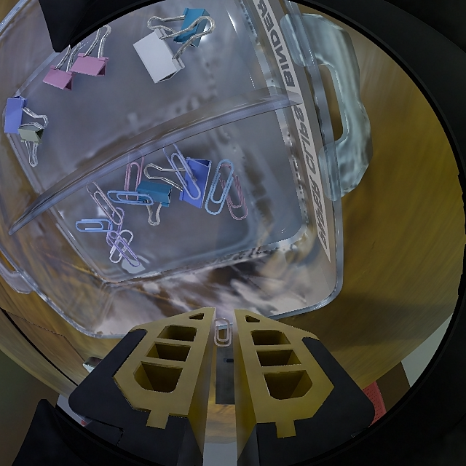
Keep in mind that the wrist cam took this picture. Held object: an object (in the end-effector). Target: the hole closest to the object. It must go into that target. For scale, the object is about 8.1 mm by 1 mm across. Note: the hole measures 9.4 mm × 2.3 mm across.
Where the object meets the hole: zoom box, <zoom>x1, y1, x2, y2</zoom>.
<zoom>170, 290, 270, 390</zoom>
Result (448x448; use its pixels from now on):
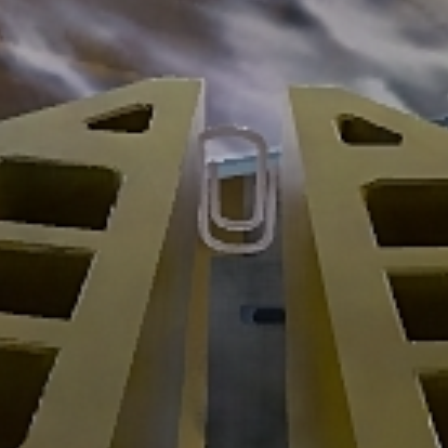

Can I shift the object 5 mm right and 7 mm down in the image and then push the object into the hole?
Not yet. Tilt the object's rear end 5.9° left and 18.2° down in the image, pivoting on its leading end. Then make that move, and push it straight in.
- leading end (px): (236,250)
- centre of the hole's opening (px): (279,314)
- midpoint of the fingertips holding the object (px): (239,119)
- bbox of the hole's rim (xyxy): [238, 304, 320, 324]
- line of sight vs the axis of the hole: 4.0°

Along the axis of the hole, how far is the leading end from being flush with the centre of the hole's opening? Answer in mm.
Unclear when looking along the axis: probably 0 to 8 mm. A side view would help.
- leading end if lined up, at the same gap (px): (278,313)
